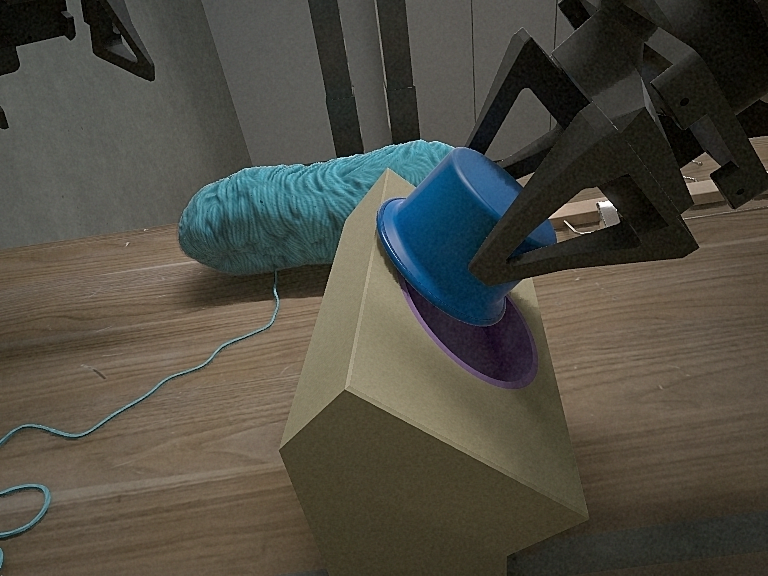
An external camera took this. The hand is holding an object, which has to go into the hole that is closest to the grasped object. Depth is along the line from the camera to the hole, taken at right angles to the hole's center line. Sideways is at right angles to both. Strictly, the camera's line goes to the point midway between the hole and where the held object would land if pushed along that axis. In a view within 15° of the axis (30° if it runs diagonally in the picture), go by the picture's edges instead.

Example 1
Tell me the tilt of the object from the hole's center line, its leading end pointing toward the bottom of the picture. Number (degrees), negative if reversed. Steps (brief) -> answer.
Leading end at (441, 260)
30 mm back along its center line: (483, 219)
If it were straight, that would be at (483, 219)
The difference has a component of 0.1 px toward the top of the picture
At about 2.13 px/mm, that's 0.1 / 2.13 = 0.0 mm
Its tail end leans asin(0.0 / 30) = 0° that way
Final answer: 0

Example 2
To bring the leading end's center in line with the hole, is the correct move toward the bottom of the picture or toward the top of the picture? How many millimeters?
26.6 mm down

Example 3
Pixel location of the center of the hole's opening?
(470, 306)

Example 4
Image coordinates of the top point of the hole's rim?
(412, 245)

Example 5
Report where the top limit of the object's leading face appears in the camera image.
(386, 201)

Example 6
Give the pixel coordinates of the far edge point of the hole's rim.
(493, 281)

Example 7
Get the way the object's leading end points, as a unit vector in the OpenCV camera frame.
[-0.59, 0.61, 0.53]

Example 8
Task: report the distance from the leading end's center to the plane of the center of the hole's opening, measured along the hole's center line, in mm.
3.3

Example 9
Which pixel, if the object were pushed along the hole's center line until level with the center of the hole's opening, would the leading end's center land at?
(437, 264)
